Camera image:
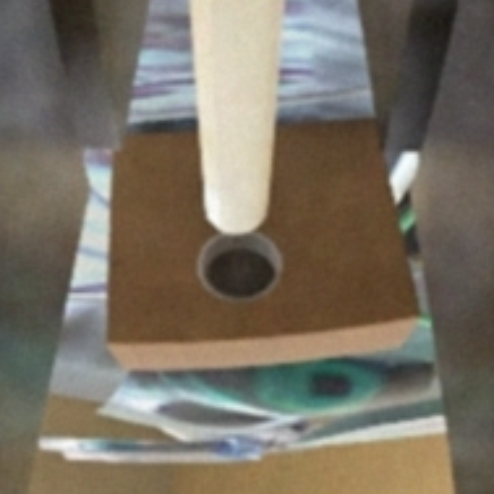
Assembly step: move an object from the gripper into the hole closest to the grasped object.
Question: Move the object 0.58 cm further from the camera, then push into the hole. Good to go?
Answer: No. That move goes the wrong way. Shift the object 0.58 cm nearer to the camera. Then guide it straight in.
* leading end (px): (236, 208)
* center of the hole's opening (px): (239, 265)
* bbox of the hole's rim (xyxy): [201, 232, 278, 298]
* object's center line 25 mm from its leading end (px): (236, 166)
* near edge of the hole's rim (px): (241, 298)
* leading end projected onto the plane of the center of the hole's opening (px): (238, 246)
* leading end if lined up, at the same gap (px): (238, 229)
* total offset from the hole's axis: 0.58 cm
